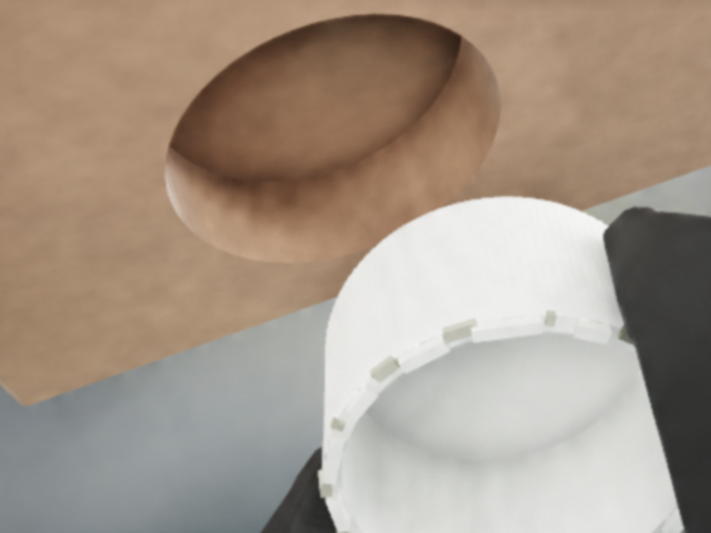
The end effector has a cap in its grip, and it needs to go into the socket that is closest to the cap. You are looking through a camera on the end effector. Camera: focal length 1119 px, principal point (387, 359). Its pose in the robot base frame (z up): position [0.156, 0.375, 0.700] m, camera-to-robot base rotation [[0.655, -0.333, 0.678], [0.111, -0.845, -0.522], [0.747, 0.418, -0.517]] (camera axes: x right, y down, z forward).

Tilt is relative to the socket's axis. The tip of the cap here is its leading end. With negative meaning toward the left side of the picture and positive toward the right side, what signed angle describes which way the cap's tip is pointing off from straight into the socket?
+8°
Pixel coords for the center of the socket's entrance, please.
(337, 153)
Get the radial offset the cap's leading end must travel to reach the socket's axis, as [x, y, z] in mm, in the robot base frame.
[-10.4, 4.4, -3.1]
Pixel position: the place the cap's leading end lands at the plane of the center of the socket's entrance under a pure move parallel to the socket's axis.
(430, 184)
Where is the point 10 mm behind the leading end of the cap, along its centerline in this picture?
(506, 408)
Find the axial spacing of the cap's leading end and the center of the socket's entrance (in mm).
18.0
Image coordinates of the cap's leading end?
(492, 334)
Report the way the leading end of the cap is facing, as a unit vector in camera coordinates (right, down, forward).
[-0.04, -0.63, 0.78]
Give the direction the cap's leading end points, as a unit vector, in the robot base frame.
[0.71, 0.12, -0.69]
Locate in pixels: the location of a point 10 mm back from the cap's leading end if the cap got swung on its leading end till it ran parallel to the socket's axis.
(532, 429)
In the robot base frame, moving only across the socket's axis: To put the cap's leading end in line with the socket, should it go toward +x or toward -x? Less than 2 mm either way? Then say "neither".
-x
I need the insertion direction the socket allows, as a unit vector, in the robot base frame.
[0.42, 0.40, -0.81]
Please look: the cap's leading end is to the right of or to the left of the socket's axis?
right
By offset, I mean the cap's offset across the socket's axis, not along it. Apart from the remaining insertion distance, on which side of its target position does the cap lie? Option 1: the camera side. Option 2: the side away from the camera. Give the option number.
2
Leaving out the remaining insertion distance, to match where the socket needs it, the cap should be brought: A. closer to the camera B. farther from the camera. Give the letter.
A
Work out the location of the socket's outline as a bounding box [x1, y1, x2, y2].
[166, 14, 499, 262]
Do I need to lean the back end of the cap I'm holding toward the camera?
No.
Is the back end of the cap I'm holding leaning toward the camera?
Yes.
